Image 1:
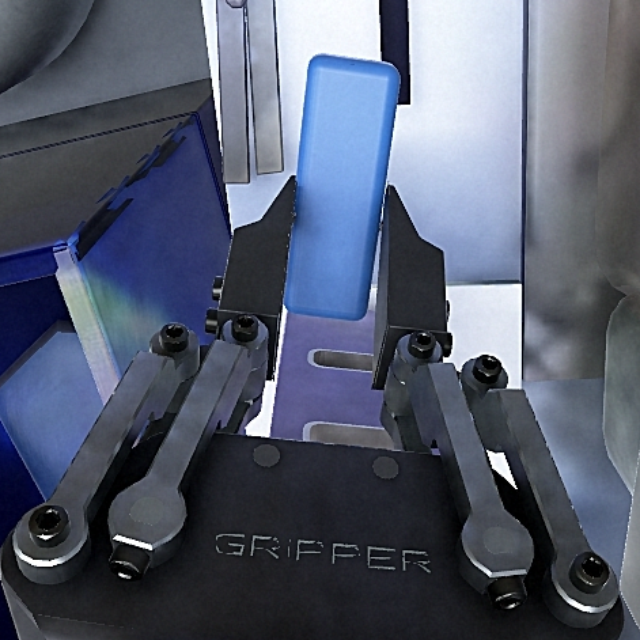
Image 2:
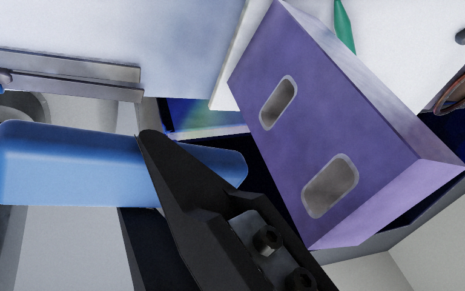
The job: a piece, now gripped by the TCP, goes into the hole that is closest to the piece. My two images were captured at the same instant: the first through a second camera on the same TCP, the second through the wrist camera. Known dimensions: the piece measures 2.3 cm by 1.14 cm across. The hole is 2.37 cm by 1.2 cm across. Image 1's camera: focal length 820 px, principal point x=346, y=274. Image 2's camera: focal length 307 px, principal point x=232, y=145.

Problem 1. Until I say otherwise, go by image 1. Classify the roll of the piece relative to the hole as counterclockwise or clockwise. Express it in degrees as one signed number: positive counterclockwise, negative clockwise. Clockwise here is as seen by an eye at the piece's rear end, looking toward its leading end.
+1
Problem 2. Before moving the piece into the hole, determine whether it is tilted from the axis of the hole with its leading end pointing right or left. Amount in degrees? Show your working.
Leading end at x=324, y=314
50 mm back along its center line: x=347, y=131
If it were straight, that would be at x=346, y=131
The difference has a component of 1.1 px right
At about 3.99 px/mm, that's 1.1 / 3.99 = 0.3 mm
Its rear end leans asin(0.3 / 50) = 0° that way
Final answer: 0°
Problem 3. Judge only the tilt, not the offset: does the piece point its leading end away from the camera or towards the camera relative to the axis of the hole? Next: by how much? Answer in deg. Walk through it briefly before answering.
If it were straight, the piece would be seen about 67° from end-on
It's seen about 68° from end-on
Its rear end leans 68 - 67 = 1° away from the camera, so its leading end points towards the camera
Final answer: Towards, 1°
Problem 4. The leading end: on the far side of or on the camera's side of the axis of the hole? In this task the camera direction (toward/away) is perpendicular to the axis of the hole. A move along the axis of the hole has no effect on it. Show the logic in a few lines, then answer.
Image 1: leading end at x=324, y=314, hole at x=352, y=437
Image 2: leading end at x=233, y=180, hole at x=327, y=186
Let g be the gap along the axis, d the offset away from image 1's camera, and s the offset to the right in image 1
s ≈ -11.9 mm
In image 1 it looks 31.3 mm out along the axis: 0.86 g + 0.51 d + 0.02 s = 31.3
In image 2 it looks 0.0 mm across the axis (down is positive): -0.81 d - 0.58 s = 0.0
Solving: g = 31.6 mm, d = 8.5 mm
Final answer: Far side
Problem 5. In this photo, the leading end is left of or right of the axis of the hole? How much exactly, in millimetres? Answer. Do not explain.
Left, 11.9 mm
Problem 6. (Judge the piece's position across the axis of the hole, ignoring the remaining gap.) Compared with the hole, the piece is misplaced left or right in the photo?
Left
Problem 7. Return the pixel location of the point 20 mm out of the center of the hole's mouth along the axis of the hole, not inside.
x=361, y=372
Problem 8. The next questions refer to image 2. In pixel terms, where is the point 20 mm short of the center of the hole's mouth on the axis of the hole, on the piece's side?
x=287, y=184
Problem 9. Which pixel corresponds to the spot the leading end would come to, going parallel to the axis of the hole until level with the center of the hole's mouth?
x=298, y=185
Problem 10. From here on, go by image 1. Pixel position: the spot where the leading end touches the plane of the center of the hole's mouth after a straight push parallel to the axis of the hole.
x=312, y=416
